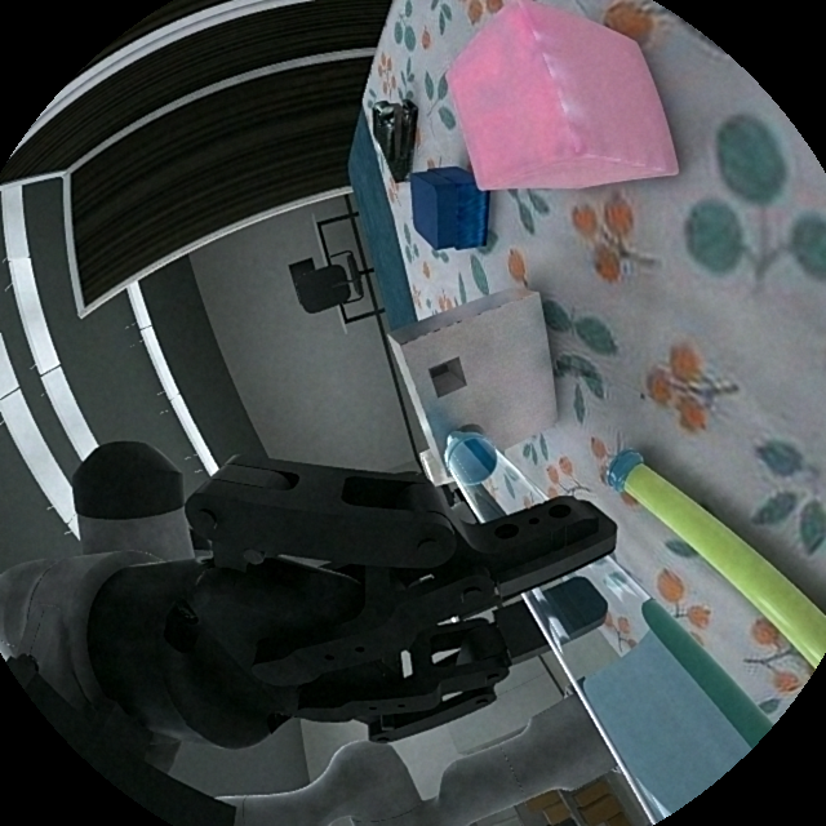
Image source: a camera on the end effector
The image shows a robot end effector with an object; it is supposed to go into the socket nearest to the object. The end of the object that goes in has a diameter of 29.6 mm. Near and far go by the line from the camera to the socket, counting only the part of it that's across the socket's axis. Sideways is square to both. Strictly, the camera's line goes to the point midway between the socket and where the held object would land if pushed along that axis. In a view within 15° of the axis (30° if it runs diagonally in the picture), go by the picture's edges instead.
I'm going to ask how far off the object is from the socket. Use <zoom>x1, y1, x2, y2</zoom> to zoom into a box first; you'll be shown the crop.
<zoom>350, 360, 540, 550</zoom>
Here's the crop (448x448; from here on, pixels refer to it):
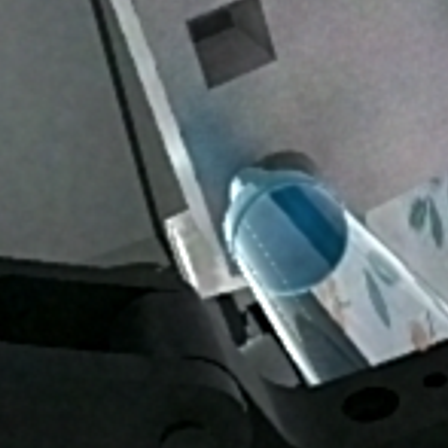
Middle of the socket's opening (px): (278, 195)
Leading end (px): (249, 186)
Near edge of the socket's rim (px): (253, 164)
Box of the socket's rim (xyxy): [232, 150, 322, 238]
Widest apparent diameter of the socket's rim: 99 px
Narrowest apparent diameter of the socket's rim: 77 px
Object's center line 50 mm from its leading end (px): (298, 246)
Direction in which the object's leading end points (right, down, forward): [-0.12, -0.22, 0.97]
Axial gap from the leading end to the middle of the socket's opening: 1.8 mm
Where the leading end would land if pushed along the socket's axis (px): (247, 183)
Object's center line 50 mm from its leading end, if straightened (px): (323, 277)
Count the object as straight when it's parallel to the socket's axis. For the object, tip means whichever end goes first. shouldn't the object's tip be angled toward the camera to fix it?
yes
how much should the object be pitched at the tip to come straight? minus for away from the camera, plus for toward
+15°
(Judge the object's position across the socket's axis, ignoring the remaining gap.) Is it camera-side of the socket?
Yes.
